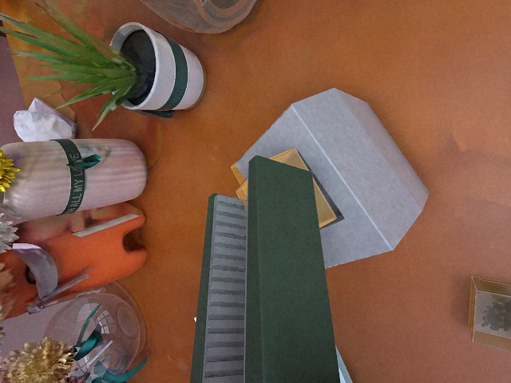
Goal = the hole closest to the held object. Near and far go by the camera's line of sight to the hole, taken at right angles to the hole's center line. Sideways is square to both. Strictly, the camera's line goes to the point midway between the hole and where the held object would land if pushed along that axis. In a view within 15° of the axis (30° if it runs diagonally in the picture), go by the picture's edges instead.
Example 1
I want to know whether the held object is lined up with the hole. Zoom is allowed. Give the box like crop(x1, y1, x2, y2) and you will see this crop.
crop(230, 110, 400, 280)
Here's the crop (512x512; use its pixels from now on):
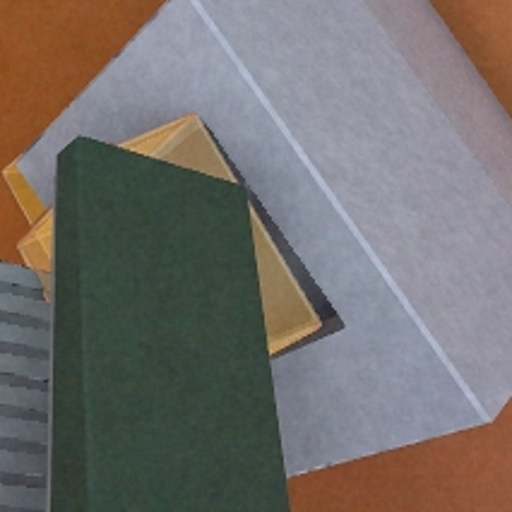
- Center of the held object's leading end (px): [193, 262]
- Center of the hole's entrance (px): [201, 264]
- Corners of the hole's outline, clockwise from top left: [83, 213], [200, 115], [347, 327], [203, 390]
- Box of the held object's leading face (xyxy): [88, 109, 325, 397]
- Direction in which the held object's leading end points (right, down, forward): [0.75, -0.27, 0.60]
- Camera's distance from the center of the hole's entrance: 12.9 cm
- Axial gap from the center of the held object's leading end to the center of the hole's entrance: 0.0035 m
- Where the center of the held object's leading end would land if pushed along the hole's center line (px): [208, 252]

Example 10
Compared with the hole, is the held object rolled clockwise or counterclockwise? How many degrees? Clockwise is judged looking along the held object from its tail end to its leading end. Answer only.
3° counterclockwise

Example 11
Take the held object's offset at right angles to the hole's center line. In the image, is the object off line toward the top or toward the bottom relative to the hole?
Toward the top

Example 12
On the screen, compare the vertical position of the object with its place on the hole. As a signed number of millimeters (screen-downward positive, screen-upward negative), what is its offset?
-0.9 mm

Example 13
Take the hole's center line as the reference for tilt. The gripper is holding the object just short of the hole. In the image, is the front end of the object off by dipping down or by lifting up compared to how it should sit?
down

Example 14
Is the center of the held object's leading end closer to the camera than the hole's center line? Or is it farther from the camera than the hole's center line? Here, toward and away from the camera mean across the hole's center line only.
Closer

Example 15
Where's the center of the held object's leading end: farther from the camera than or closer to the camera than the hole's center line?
Closer
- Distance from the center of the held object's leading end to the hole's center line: 0.0026 m
